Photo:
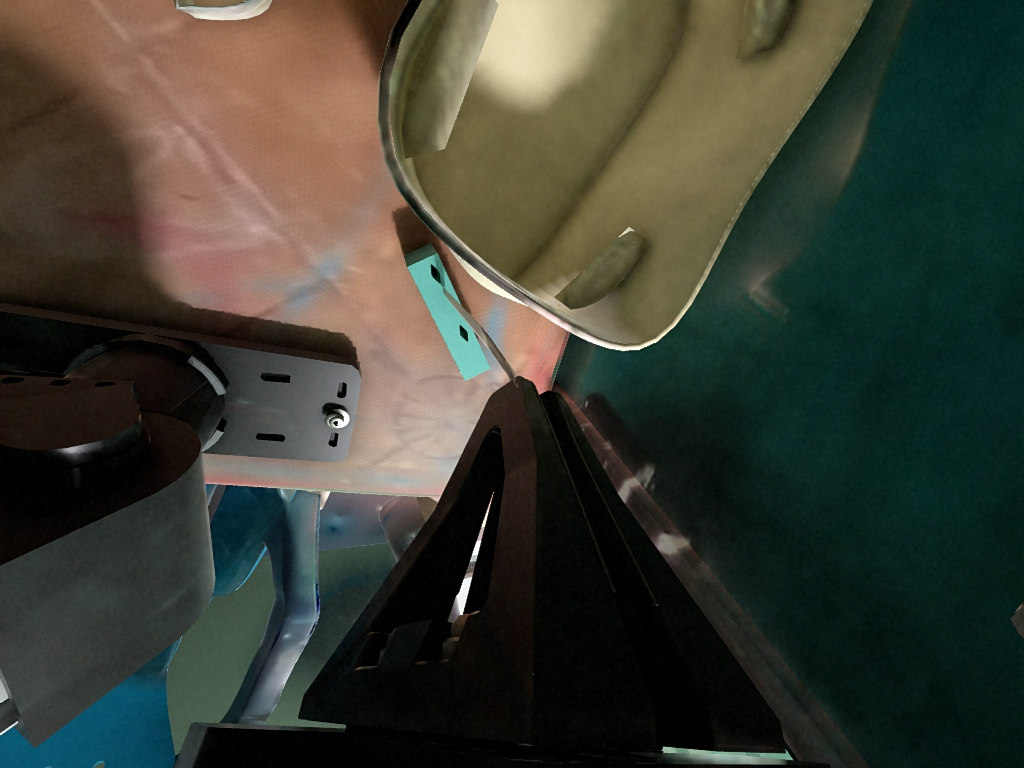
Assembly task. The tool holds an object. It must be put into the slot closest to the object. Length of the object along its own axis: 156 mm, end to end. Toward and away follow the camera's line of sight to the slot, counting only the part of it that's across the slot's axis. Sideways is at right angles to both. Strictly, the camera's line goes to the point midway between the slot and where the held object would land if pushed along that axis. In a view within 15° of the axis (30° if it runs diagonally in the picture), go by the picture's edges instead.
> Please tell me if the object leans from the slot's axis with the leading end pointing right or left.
left
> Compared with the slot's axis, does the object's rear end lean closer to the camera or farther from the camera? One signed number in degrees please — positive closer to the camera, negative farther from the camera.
3
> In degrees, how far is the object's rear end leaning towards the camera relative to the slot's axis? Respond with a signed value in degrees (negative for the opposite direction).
3
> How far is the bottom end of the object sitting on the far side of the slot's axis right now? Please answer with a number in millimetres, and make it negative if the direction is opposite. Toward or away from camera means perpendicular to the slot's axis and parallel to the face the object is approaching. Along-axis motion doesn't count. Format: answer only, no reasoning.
9.7
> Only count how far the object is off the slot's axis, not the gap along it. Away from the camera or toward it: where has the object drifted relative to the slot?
Away from it
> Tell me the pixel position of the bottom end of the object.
(445, 292)
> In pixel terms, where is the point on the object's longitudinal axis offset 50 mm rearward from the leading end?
(461, 313)
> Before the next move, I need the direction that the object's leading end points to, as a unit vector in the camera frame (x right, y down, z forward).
[-0.28, -0.37, 0.89]
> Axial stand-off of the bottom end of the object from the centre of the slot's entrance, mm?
Hard to tell when looking along the axis: probably 0 to 23 mm. A look from the side would settle it.
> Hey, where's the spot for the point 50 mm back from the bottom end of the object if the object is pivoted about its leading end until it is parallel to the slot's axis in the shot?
(460, 321)
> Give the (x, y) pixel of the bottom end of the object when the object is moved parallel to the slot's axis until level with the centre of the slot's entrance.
(444, 290)
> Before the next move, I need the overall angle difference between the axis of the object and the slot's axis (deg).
4 deg
